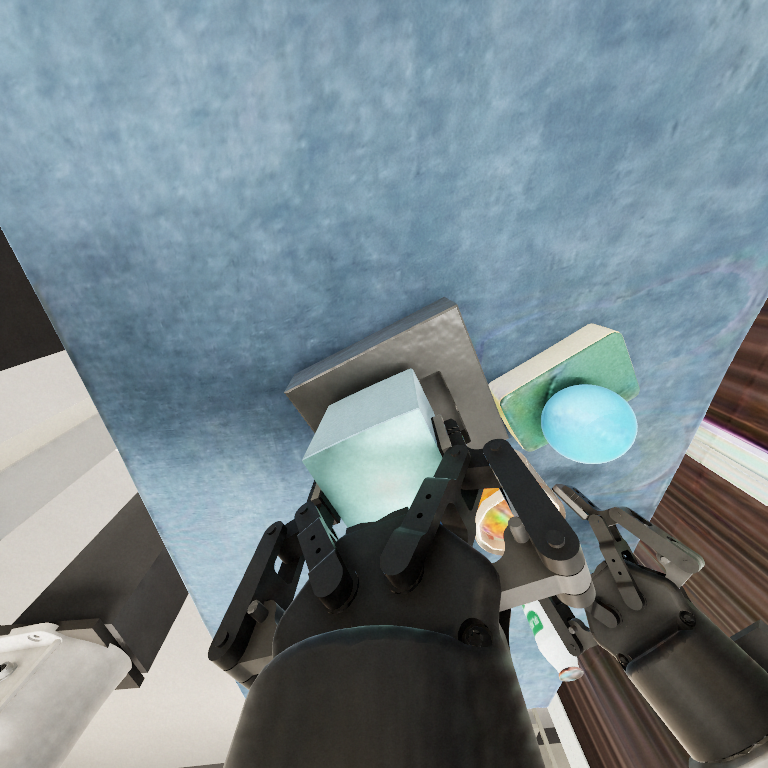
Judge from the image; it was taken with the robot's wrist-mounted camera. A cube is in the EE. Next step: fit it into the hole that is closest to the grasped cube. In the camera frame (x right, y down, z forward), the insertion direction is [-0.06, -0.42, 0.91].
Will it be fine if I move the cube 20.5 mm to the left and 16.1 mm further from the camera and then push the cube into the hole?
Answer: Not yet. That move goes the wrong way. Swing the cube's tail end 4° to the right and 4° further from the camera, pivoting on its leading end. Shift the cube 20.5 mm to the right and 16.1 mm further from the camera. Then slide it straight in.
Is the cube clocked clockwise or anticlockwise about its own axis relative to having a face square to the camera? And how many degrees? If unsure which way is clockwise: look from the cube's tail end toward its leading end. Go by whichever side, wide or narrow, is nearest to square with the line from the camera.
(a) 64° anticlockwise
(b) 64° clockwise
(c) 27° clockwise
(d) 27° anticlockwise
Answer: d
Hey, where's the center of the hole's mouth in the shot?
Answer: [415, 426]
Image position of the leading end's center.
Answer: [389, 424]
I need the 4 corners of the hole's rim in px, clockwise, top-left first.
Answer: [353, 410], [439, 369], [472, 441], [395, 474]
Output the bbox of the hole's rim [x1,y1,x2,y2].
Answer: [353, 369, 472, 474]
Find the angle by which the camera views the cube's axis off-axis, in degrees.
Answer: 30
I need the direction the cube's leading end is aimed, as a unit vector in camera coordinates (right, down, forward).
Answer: [0.03, -0.37, 0.93]
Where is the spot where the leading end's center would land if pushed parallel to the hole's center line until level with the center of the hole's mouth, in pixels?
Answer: [388, 415]
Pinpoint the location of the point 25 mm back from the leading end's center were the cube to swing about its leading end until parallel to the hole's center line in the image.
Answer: [392, 443]
